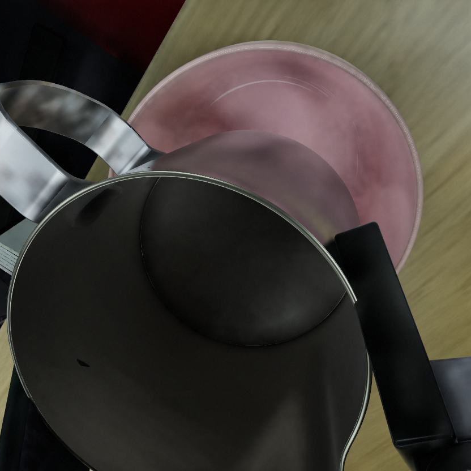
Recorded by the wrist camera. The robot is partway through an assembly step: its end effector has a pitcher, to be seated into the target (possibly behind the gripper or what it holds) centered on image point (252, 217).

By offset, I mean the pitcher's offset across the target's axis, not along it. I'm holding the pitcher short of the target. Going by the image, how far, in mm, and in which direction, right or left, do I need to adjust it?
0.8 mm, right
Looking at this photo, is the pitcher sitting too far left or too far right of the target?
It's sitting too far left.
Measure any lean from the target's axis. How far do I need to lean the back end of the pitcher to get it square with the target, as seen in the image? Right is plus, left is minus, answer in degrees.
4.9°
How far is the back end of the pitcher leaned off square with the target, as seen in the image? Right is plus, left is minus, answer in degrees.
-4.9°
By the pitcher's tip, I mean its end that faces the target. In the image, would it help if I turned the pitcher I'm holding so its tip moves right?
No
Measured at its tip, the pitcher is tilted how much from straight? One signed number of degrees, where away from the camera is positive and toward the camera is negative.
+7.5°
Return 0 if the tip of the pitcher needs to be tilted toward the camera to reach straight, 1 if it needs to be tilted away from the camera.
0
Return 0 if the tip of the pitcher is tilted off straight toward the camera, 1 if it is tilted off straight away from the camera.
1
